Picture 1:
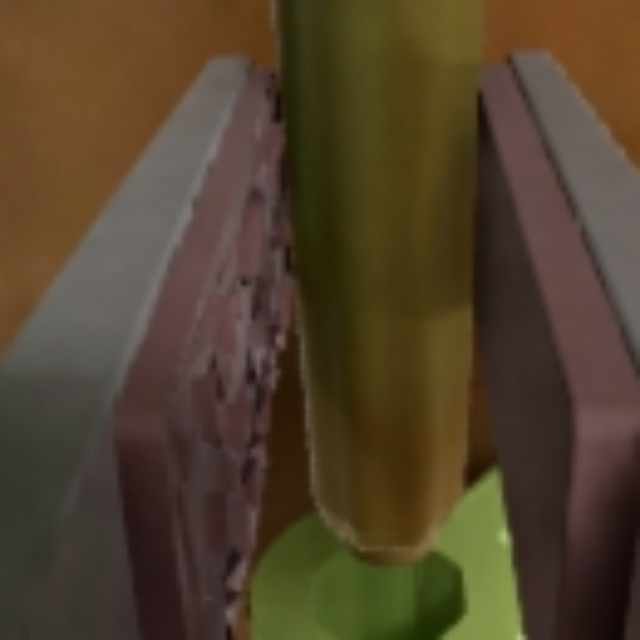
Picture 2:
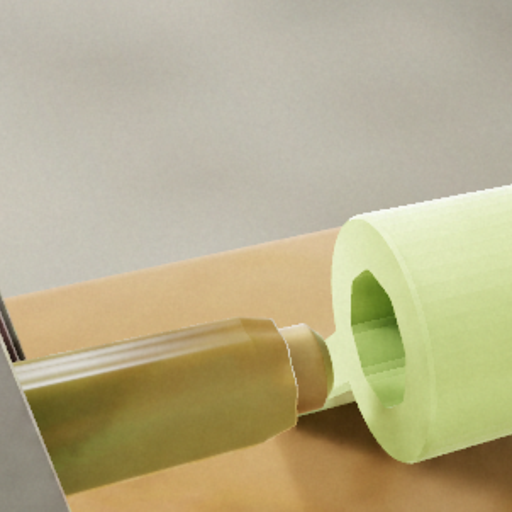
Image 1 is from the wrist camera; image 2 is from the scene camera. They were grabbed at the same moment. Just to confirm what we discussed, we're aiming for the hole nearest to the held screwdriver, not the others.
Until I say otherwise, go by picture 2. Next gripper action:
Shift the held screwdriver 1.2 mm toward the top of the picture and 1.1 mm to the near side. Then slide it straight in.
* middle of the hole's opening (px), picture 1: (388, 593)
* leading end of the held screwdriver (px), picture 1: (388, 539)
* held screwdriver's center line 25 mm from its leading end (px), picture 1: (385, 353)
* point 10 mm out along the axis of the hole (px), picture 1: (388, 530)
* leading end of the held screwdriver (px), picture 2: (322, 363)
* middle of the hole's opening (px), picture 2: (376, 339)
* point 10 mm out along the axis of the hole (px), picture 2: (297, 358)
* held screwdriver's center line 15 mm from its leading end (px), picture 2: (197, 393)
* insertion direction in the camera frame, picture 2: [0.90, -0.16, 0.41]
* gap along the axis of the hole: 6.8 mm
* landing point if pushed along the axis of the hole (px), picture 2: (376, 350)
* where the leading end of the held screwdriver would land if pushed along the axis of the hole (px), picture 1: (388, 581)
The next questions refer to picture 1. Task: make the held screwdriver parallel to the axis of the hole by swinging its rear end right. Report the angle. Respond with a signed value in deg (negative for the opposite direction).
1
